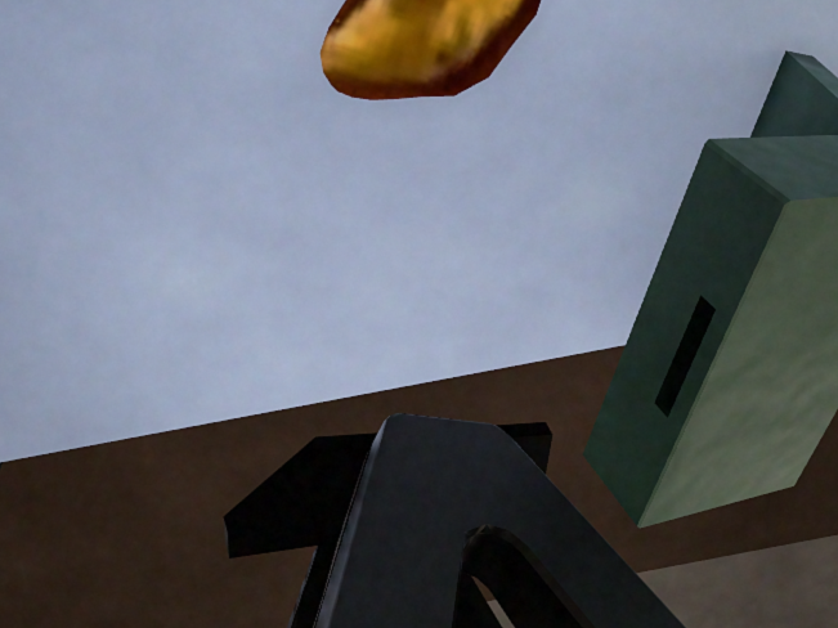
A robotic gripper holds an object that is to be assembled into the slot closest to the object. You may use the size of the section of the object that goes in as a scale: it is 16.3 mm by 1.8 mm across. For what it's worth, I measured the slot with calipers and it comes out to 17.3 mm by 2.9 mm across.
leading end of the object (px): (548, 459)
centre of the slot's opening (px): (683, 358)
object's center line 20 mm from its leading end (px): (389, 490)
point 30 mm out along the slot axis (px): (475, 394)
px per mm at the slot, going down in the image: 8.1
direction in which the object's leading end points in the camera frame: [0.89, -0.08, 0.44]
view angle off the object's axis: 60°
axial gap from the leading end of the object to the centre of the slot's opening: 0.0202 m
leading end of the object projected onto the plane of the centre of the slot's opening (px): (681, 430)
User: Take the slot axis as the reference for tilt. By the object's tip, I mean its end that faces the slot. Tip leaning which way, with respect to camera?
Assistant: Toward the camera.
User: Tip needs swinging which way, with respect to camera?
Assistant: Away from the camera.
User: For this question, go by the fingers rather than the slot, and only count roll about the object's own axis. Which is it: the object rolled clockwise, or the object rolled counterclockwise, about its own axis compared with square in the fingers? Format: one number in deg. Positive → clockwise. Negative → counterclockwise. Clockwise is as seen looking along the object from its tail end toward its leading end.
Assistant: 0
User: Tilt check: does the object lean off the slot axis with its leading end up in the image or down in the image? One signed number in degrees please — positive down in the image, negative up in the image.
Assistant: 1
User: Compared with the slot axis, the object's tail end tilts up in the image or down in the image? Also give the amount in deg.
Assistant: 1° up
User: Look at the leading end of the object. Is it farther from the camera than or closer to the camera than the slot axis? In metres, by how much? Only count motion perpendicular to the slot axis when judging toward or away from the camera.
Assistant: 0.0035 m farther
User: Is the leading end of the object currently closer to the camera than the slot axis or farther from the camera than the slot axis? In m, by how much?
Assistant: 0.0035 m farther
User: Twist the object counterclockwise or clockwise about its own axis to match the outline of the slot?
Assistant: counterclockwise
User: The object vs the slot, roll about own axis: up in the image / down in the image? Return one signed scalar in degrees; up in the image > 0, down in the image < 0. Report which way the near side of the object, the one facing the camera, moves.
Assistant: -8
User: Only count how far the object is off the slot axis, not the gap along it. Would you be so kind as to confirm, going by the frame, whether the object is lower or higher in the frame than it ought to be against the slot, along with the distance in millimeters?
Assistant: Lower, 8.6 mm
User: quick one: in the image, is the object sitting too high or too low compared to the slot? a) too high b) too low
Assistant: b
